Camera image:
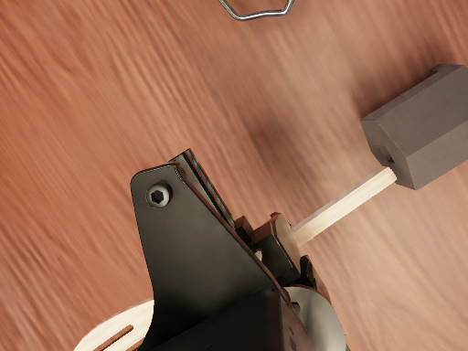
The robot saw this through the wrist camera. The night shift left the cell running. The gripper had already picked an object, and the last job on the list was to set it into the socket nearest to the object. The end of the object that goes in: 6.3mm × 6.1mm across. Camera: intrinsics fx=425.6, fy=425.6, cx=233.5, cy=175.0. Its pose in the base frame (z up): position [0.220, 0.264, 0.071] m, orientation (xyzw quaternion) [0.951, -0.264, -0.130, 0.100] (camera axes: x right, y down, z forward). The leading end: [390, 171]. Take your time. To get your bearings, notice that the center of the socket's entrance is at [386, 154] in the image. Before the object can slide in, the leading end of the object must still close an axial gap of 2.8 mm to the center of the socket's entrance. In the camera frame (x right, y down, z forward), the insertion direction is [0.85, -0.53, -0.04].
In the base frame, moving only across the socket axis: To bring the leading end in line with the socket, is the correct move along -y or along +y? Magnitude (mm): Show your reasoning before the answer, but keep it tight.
Move down in the image ≈ -6.6 mm, along [0.07, -0.96, 0.27]
Move farther from the camera ≈ 0.5 mm, along [-0.25, -0.28, -0.93]
y: -6.6 × -0.96 + 0.5 × -0.28 = 6.2 mm
Final answer: 6.2 mm +y
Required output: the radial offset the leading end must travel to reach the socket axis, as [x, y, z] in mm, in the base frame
[-0.6, 6.2, -2.3]
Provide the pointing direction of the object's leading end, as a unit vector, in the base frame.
[0.92, 0.02, -0.38]
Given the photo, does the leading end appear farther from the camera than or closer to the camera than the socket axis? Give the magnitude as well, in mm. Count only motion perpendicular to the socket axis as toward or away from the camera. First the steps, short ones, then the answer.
Leading end at [390, 171], socket at [386, 154]
Gap along the axis ≈ 2.8 mm
Pushed straight in, it lands at [396, 168]
Its miss has a component of 0.4 px closer to the camera
Scale that way ≈ 0.74 px/mm
Offset = 0.4 / 0.74 = 0.5 mm
Final answer: 0.5 mm closer
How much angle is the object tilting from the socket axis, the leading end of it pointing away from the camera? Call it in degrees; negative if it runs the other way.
6
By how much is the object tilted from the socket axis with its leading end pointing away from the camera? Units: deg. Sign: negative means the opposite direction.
6
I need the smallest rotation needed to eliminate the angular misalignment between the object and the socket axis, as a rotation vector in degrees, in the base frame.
[0, -7, -1]
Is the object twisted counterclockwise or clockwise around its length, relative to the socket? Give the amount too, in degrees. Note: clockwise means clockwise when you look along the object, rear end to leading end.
Unclear from this view: somewhere between 11° clockwise and 18° counterclockwise. I'd look again from closer, or from another side.
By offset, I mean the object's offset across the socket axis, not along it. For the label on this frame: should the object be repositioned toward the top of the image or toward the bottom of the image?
Top
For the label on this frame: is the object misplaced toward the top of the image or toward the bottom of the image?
Bottom
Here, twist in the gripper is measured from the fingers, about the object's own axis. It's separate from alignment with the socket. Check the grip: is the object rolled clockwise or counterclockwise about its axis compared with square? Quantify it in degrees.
Unclear from this view: probably between 11° clockwise and 18° counterclockwise. I'd look again from closer, or from another side.
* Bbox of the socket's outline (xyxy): [378, 145, 395, 163]
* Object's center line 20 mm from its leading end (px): [349, 200]
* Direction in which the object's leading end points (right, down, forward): [0.83, -0.56, 0.08]
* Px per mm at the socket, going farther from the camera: 0.7
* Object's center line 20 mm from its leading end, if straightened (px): [346, 198]
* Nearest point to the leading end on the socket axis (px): [380, 158]
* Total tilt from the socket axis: 7°
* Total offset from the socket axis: 6.6 mm
